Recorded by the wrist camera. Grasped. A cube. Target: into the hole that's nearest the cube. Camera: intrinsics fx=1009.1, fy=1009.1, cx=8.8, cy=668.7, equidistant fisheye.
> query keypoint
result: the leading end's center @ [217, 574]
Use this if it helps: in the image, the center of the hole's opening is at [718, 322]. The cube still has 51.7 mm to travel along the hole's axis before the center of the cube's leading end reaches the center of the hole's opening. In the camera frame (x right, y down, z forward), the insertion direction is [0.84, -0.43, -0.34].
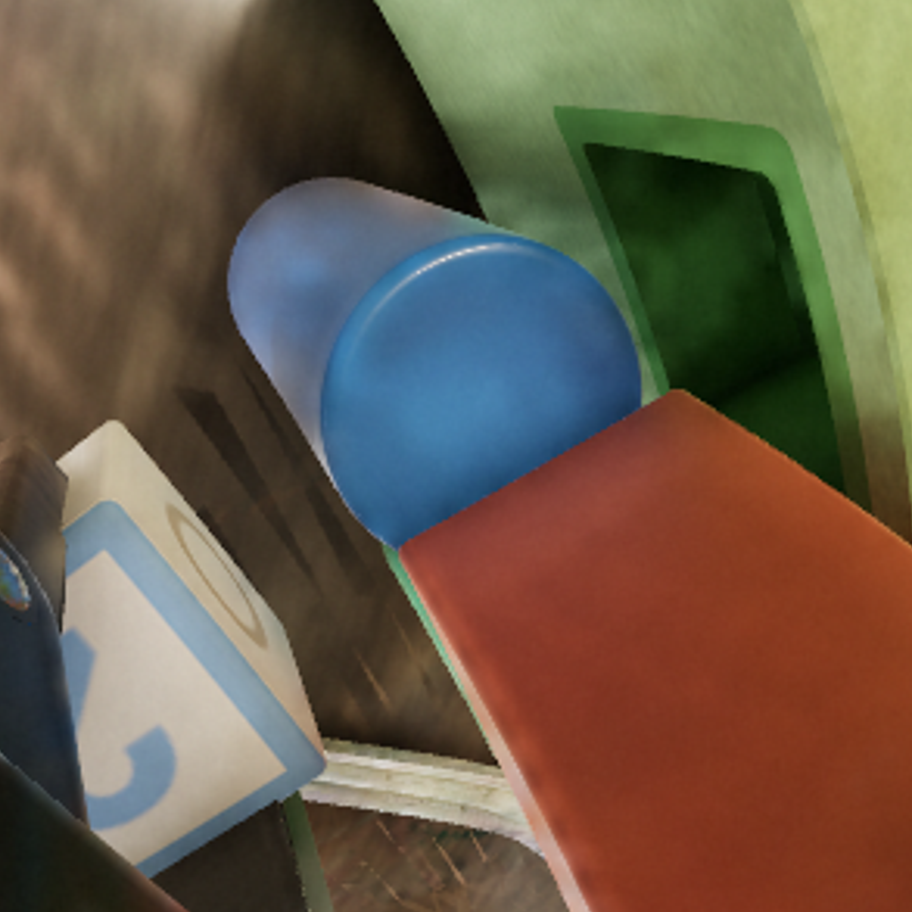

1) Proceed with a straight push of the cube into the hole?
Not yet. Swing the cube's rear end 9 degrees toward the top of the picture, pivoting on its leading end. Twist it 6 degrees clockwise, as seen from its rear end. Move the cube 5.7 mm nearer to the camera. Then push it straight in.
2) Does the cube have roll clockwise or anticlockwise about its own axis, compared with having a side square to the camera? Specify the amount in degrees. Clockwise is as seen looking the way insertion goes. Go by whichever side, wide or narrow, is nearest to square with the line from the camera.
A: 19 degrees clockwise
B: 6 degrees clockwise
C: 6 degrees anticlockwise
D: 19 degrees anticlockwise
A
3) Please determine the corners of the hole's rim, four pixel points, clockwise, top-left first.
[579, 141], [770, 174], [853, 546], [679, 419]
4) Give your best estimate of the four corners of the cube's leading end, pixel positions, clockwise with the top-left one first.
[115, 413], [287, 628], [335, 773], [110, 493]
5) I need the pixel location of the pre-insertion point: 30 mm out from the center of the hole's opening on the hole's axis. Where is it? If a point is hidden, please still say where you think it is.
[435, 467]
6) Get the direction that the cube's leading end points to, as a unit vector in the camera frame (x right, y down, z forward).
[0.75, -0.55, -0.36]
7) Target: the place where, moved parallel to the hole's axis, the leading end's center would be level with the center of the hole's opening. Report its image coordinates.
[695, 329]
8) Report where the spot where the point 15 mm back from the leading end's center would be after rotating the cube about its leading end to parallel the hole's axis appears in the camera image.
[77, 645]
